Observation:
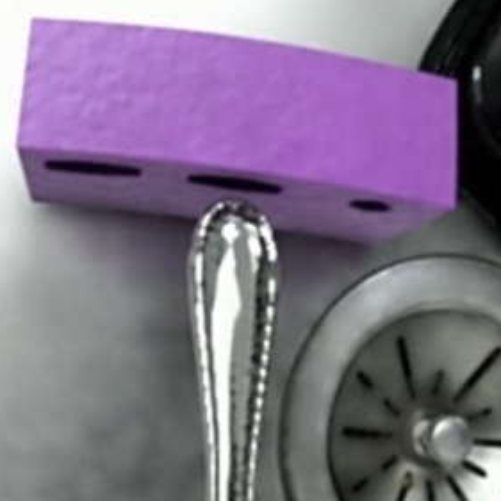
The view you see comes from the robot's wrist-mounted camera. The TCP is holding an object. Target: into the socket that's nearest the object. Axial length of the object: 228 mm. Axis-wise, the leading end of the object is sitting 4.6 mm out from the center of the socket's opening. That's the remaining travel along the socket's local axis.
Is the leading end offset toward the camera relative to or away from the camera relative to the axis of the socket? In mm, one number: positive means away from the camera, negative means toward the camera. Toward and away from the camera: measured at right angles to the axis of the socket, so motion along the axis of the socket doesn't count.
0
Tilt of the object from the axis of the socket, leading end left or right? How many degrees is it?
left, 4°
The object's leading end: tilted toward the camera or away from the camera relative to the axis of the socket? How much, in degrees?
away, 10°
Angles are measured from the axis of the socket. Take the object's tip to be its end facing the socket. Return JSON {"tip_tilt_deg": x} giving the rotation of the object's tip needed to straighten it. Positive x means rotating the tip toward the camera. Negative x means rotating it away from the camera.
{"tip_tilt_deg": 10}
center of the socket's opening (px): [235, 184]
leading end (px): [233, 202]
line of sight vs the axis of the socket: 74°
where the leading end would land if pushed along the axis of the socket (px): [234, 183]
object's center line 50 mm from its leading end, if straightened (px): [215, 413]
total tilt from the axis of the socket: 11°
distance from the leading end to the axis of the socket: 0 mm
